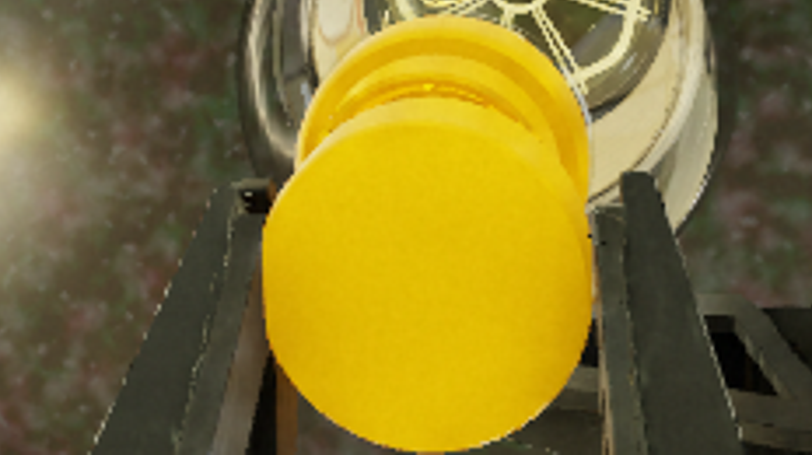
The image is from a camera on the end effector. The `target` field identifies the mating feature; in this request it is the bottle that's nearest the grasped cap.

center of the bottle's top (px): (429, 197)
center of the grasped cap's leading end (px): (433, 252)
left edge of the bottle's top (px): (303, 191)
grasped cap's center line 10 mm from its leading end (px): (422, 281)

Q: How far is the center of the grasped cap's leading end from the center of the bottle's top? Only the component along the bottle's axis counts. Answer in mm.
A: Unclear when looking along the axis: probably 0 to 12 mm. A look from the side would settle it.
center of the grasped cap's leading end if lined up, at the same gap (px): (420, 216)
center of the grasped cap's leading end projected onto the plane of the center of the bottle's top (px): (440, 230)
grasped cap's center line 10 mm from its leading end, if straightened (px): (422, 283)

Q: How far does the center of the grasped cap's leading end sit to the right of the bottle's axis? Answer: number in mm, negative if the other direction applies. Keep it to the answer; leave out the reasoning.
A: 1.2

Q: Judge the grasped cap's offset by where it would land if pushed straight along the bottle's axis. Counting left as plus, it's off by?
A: -1.2 mm

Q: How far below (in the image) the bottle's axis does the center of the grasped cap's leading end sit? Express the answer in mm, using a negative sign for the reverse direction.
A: 3.3

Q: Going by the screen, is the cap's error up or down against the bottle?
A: The error is down on the screen.

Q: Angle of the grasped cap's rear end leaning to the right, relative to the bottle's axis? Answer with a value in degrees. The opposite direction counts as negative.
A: 0
